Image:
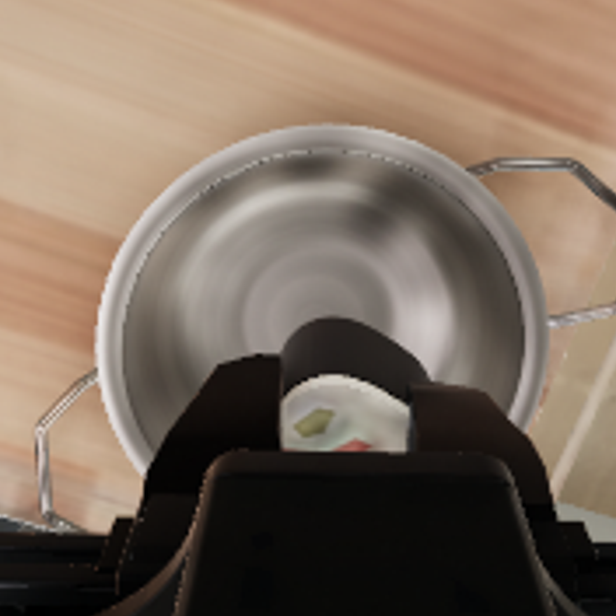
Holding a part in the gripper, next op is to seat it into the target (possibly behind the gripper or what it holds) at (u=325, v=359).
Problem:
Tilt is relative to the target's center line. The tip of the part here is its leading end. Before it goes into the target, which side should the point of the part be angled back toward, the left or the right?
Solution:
It should be angled back toward the left.
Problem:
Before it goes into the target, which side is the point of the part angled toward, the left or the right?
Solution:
It's angled toward the right.
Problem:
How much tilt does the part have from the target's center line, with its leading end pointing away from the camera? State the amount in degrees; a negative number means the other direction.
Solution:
-12
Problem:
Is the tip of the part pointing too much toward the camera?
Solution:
Yes
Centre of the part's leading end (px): (336, 397)
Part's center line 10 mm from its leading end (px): (337, 428)
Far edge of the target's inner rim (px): (369, 535)
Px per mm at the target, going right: 4.7
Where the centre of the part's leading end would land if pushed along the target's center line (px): (327, 360)
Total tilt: 14°
